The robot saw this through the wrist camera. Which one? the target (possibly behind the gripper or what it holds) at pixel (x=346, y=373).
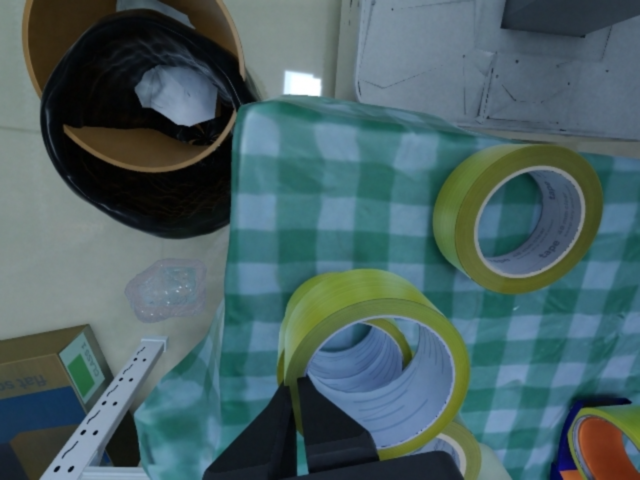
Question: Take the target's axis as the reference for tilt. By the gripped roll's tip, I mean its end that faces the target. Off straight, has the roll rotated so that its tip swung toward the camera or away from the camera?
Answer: Away from the camera
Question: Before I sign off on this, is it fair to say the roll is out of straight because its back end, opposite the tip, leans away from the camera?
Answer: No
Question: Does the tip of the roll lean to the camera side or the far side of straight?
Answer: It leans to the far side, by 3°.
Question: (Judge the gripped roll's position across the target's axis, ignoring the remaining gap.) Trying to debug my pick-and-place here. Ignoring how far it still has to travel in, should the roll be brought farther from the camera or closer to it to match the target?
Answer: Farther
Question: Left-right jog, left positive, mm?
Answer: 15 mm
